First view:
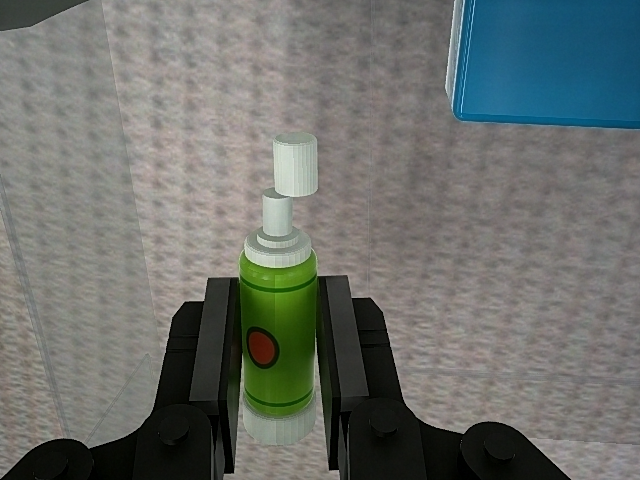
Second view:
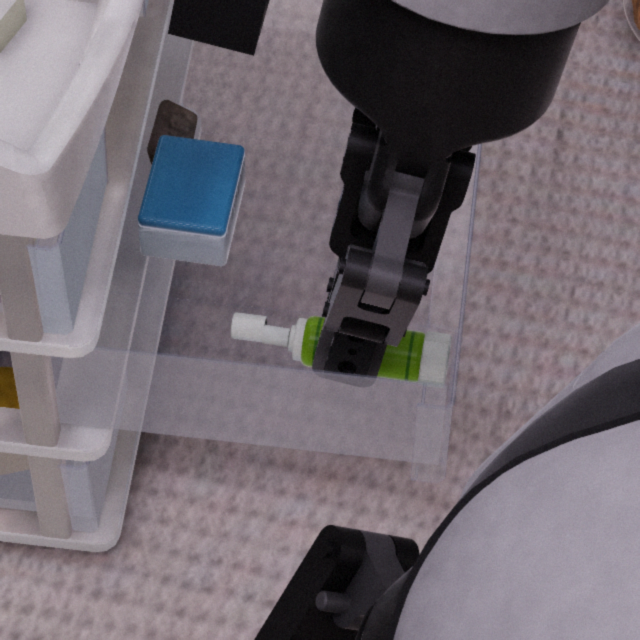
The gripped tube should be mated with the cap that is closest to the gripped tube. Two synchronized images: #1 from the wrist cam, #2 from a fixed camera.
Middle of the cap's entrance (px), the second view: [264, 329]
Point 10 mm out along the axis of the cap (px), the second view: [293, 332]
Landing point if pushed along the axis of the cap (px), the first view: [277, 191]
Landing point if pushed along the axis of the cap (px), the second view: [263, 333]
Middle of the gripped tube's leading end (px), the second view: [263, 333]

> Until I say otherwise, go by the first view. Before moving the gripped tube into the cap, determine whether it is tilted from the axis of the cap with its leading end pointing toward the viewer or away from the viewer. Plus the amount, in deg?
Toward, 1 deg
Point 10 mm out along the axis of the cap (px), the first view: [297, 230]

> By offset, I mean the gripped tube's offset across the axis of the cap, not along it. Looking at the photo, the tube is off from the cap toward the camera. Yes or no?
Yes

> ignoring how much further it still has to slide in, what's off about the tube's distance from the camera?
it's too close

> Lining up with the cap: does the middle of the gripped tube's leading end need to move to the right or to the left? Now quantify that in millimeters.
Right, 4.0 mm
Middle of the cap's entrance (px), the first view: [296, 188]
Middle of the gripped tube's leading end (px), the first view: [277, 192]
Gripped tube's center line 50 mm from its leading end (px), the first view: [279, 377]
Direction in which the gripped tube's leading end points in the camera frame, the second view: [-0.99, -0.15, 0.08]
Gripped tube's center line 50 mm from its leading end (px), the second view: [407, 355]

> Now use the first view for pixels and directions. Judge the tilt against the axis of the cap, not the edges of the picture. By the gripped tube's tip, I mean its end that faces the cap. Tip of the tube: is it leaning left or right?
Right.

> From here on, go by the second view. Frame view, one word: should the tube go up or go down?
up

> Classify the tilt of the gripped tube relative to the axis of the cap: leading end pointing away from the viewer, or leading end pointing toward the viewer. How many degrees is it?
Away, 1 deg

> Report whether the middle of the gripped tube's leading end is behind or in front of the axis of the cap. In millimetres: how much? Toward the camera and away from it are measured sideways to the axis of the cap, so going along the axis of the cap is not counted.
In front, 4.0 mm

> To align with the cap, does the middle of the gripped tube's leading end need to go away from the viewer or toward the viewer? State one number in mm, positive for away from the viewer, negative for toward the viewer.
4.0
